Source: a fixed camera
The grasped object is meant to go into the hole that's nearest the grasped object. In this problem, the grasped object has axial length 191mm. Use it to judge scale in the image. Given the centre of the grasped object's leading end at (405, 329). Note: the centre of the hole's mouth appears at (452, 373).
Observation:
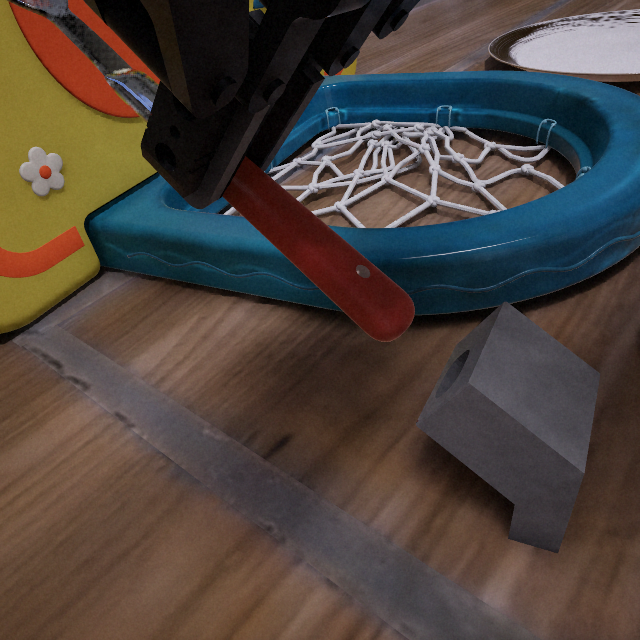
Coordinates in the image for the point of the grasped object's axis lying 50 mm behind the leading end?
(266, 203)

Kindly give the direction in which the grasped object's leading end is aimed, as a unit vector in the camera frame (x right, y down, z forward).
[0.74, 0.68, -0.02]

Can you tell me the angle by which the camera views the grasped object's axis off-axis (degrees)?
83°

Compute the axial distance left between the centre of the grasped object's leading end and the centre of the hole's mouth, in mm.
17.6 mm

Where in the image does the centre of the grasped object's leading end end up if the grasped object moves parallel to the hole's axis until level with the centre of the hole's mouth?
(459, 371)

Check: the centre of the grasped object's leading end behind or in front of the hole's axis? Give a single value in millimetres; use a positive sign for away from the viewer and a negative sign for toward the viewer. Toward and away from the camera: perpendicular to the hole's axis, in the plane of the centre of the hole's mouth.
-4.9

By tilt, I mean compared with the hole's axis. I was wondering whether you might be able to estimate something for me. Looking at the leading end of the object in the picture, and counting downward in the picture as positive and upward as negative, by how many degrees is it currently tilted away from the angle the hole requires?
+4°

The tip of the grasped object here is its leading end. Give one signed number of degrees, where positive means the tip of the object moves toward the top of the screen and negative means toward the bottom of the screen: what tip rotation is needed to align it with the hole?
4

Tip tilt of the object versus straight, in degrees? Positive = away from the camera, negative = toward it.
+2°

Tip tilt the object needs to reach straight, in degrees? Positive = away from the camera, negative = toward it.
-2°
